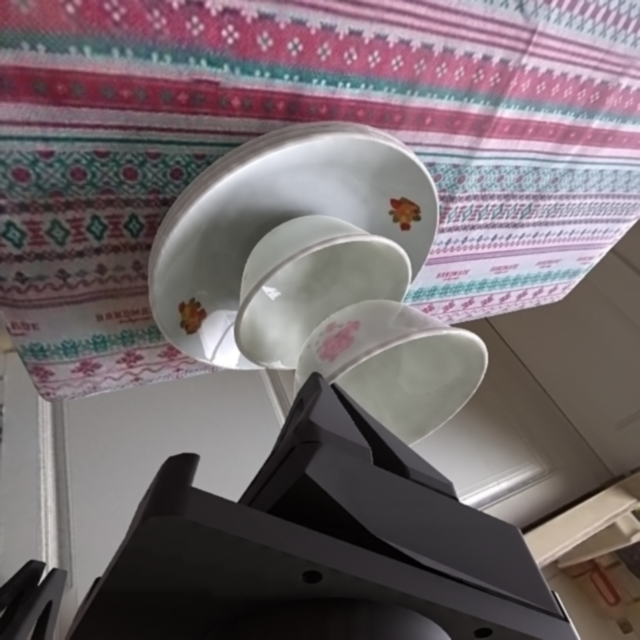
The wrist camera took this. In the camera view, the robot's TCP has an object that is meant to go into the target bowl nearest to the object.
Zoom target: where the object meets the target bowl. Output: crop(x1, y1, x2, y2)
crop(180, 90, 550, 460)
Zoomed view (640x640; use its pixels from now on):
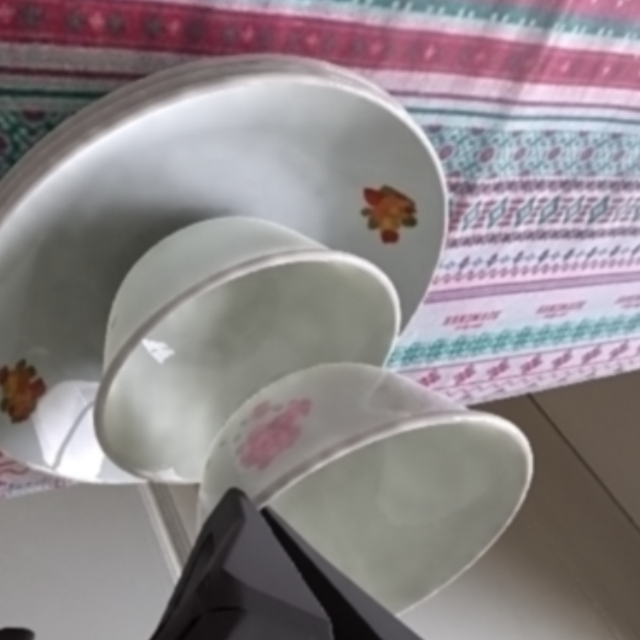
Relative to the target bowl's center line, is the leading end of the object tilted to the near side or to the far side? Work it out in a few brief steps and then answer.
If it were straight, the object would be seen about 60° from end-on
It's seen about 53° from end-on
Its rear end leans 60 - 53 = 7° to the near side, so its leading end points to the far side
Answer: far side
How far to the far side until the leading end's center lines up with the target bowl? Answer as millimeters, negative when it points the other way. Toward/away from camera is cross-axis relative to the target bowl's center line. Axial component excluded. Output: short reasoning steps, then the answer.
Leading end at (293, 424), target bowl at (256, 385)
Gap along the axis ≈ 11.0 mm
Pushed straight in, it lands at (279, 400)
Its miss has a component of 24.2 px to the far side
Scale that way ≈ 1.61 px/mm
Offset = 24.2 / 1.61 = 15.0 mm
Answer: -15.0
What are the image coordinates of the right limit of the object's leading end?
(362, 385)
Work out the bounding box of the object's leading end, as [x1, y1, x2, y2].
[218, 362, 364, 478]
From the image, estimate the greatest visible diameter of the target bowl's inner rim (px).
312
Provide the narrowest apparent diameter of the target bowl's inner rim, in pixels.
177
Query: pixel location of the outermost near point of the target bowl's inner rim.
(204, 292)
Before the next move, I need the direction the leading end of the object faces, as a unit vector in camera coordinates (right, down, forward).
[-0.36, -0.66, 0.66]
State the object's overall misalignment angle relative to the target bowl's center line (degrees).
8
